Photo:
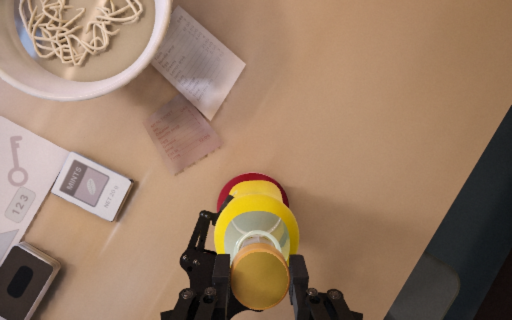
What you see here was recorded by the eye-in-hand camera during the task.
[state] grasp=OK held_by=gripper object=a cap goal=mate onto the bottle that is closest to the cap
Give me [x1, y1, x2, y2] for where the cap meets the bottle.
[190, 210, 300, 320]
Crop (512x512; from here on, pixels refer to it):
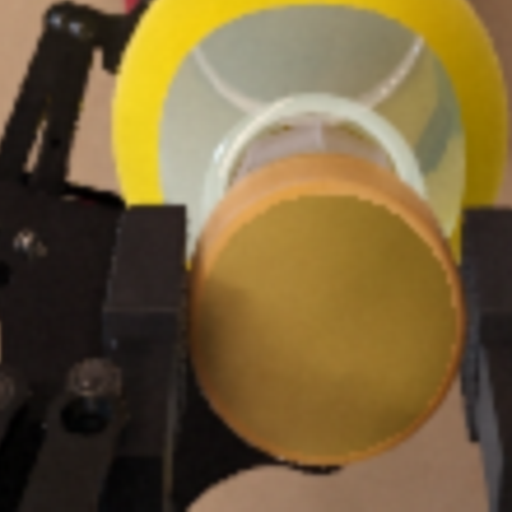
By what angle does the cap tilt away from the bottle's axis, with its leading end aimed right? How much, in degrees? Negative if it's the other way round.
-1
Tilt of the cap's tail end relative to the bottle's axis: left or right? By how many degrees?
right, 1°
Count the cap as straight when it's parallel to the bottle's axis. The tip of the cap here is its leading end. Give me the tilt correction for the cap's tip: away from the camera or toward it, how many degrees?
Toward the camera, 6°
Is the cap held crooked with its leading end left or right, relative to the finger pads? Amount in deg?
0°
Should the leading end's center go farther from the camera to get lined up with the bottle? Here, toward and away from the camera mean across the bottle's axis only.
yes
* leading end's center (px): [321, 287]
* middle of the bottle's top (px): [315, 236]
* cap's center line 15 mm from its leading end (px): [326, 320]
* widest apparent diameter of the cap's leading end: 275 px
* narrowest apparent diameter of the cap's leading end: 266 px
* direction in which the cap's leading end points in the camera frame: [-0.03, 0.08, 1.00]
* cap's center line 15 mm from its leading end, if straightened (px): [324, 335]
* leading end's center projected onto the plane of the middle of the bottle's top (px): [317, 216]
